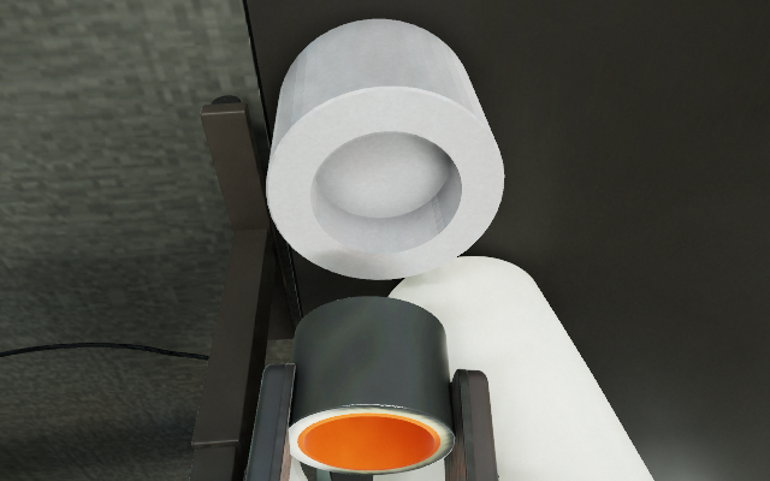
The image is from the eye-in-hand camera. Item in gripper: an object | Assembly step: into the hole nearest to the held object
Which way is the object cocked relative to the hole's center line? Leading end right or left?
right
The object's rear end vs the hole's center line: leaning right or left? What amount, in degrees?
left, 4 deg
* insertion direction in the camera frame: [-0.07, -0.66, 0.75]
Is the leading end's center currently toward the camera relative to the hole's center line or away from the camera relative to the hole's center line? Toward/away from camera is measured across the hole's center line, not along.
away
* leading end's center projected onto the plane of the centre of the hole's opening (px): (365, 267)
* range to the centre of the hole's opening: 13.5 cm
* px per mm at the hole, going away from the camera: 3.3
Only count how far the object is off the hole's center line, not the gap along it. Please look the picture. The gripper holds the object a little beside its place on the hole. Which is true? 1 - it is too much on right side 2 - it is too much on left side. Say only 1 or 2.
2
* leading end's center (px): (370, 340)
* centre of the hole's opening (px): (386, 198)
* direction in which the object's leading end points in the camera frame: [-0.01, -0.74, 0.67]
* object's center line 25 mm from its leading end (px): (369, 444)
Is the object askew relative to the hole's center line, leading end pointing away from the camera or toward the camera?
toward
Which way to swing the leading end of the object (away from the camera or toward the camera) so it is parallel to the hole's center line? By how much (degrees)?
away, 6 deg
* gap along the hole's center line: 24.9 mm
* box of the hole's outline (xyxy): [310, 131, 461, 253]
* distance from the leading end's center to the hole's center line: 24.0 mm
